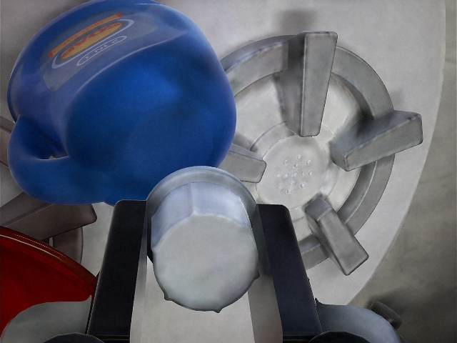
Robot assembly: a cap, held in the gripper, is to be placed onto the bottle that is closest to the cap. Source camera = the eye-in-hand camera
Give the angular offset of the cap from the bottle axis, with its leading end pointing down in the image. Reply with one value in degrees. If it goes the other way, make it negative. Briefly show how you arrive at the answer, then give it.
Leading end at [200, 222]
20 mm back along its center line: [205, 255]
If it were straight, that would be at [235, 271]
The difference has a component of 18.3 px up in the image
At about 4.44 px/mm, that's 18.3 / 4.44 = 4.1 mm
Its rear end leans asin(4.1 / 20) = 12° that way, so its leading end points down in the image
=> 12
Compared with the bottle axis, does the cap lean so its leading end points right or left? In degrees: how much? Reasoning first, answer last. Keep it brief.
Leading end at [200, 222]
20 mm back along its center line: [205, 255]
If it were straight, that would be at [235, 271]
The difference has a component of 28.2 px left
At about 5.06 px/mm, that's 28.2 / 5.06 = 5.6 mm
Its rear end leans asin(5.6 / 20) = 16° that way, so its leading end points right
=> right, 16 degrees
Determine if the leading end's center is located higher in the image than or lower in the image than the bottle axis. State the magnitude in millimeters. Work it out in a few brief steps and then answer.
Leading end at [200, 222], bottle at [170, 149]
Gap along the axis ≈ 24.8 mm
Pushed straight on, it lands at [168, 178]
Its miss has a component of 28.9 px down in the image
Scale that way ≈ 3.54 px/mm
Offset = 28.9 / 3.54 = 8.2 mm
=> lower, 8.2 mm
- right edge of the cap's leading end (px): [258, 216]
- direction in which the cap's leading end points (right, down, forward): [-0.10, -0.22, 0.97]
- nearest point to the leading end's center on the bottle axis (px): [203, 188]
